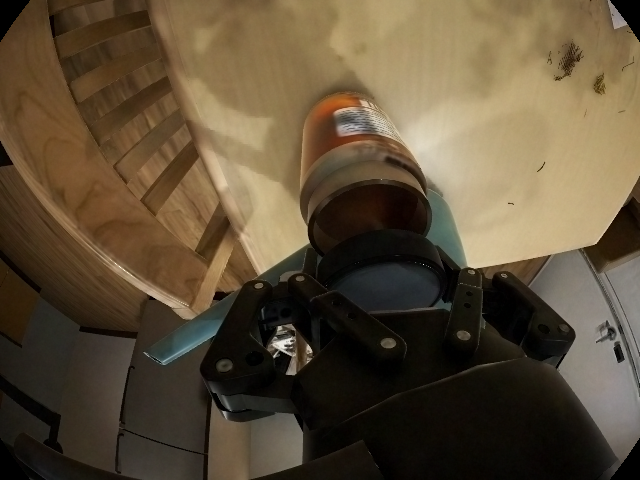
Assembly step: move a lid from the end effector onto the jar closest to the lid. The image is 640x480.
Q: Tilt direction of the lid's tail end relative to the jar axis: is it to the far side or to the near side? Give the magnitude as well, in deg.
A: Near side, 4°

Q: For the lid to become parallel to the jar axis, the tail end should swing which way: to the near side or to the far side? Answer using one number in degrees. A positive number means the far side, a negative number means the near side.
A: 4

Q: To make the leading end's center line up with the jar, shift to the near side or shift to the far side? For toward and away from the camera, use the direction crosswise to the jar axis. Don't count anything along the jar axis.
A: Near side

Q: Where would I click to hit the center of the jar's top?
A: (371, 231)

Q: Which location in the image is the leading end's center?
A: (379, 275)

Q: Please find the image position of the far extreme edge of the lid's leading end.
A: (384, 305)

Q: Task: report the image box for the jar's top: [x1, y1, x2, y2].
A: [307, 178, 432, 268]

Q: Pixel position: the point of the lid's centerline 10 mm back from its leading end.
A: (381, 289)

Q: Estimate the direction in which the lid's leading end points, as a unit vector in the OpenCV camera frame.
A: [0.00, -0.70, 0.71]

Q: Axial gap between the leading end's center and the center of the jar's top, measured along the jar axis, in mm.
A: 8.3 mm

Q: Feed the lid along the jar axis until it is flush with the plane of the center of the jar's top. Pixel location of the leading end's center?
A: (376, 264)

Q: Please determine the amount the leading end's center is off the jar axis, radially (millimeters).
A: 29.8 mm
